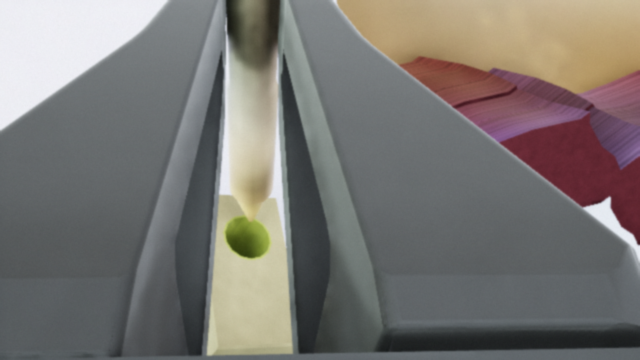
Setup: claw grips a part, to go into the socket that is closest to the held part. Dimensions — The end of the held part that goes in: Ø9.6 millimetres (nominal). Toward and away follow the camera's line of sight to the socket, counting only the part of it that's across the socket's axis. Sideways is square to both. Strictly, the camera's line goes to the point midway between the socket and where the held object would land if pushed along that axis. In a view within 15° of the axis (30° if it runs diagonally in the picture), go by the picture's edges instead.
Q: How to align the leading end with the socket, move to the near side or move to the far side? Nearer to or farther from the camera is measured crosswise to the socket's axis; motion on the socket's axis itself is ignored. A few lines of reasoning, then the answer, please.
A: Leading end at (250, 219), socket at (247, 237)
Gap along the axis ≈ 1.2 mm
Pushed straight in, it lands at (249, 222)
Its miss has a component of 13.2 px to the far side
Scale that way ≈ 3.43 px/mm
Offset = 13.2 / 3.43 = 3.8 mm
Final answer: near side
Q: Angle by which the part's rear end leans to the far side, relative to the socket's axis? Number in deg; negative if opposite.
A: -10
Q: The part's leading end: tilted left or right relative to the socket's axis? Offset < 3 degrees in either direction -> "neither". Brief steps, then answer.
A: Leading end at (250, 219)
50 mm back along its center line: (252, 64)
If it were straight, that would be at (348, 82)
The difference has a component of 86.5 px left
At about 5.59 px/mm, that's 86.5 / 5.59 = 15.5 mm
Its rear end leans asin(15.5 / 50) = 18° that way, so its leading end points right
Final answer: right
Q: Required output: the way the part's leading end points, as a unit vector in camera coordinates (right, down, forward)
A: [-0.09, 0.59, 0.80]
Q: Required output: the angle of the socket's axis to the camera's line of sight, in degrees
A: 36
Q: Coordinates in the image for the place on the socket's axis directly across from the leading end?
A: (249, 235)
